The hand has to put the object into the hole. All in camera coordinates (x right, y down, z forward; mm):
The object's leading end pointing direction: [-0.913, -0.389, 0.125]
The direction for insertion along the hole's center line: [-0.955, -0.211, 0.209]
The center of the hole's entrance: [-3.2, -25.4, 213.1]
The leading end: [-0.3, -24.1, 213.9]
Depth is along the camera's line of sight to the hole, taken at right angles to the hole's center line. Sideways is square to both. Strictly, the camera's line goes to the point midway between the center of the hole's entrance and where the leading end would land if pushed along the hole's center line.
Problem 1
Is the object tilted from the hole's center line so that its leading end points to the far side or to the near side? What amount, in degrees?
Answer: Near side, 4°
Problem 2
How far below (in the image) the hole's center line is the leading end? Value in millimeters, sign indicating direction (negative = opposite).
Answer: 0.8
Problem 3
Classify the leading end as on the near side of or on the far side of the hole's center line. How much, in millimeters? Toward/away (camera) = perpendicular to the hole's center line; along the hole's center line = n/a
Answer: Far side, 1.3 mm
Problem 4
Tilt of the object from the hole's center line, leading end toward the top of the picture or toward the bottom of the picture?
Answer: Up
